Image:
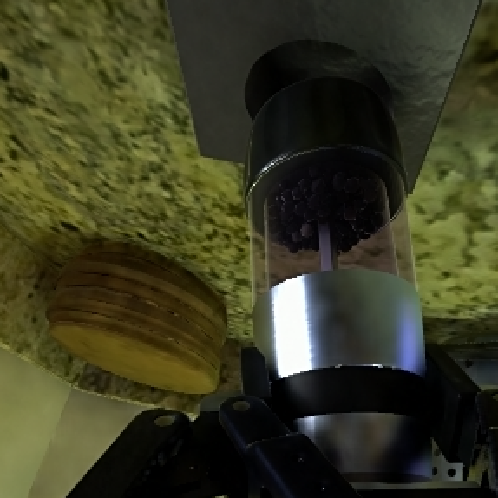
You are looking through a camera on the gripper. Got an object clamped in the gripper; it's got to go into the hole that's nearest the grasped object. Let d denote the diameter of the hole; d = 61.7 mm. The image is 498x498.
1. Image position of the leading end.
(318,132)
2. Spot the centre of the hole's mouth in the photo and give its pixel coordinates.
(316,108)
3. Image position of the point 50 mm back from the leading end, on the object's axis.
(327,237)
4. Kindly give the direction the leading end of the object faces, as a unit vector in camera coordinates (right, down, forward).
[0.00, -0.92, 0.38]
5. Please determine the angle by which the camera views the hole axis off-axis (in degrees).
46°
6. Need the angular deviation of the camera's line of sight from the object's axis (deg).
45°
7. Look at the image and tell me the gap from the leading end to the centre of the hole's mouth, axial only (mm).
12 mm
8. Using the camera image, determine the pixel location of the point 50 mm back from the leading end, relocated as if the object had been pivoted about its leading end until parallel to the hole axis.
(286,237)
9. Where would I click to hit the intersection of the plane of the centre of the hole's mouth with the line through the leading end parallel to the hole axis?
(325,109)
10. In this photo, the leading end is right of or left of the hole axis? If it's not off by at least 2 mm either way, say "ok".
Right
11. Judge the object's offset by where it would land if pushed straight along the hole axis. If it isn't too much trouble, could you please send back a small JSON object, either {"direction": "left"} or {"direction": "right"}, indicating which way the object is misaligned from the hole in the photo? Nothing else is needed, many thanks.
{"direction": "right"}
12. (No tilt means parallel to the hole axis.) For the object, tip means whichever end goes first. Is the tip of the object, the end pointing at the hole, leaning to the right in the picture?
No
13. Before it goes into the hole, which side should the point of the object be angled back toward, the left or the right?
It should be angled back toward the right.
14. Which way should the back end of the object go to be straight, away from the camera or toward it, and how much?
Away from the camera, 5 degrees.
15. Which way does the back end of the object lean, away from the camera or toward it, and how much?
Toward the camera, 5 degrees.
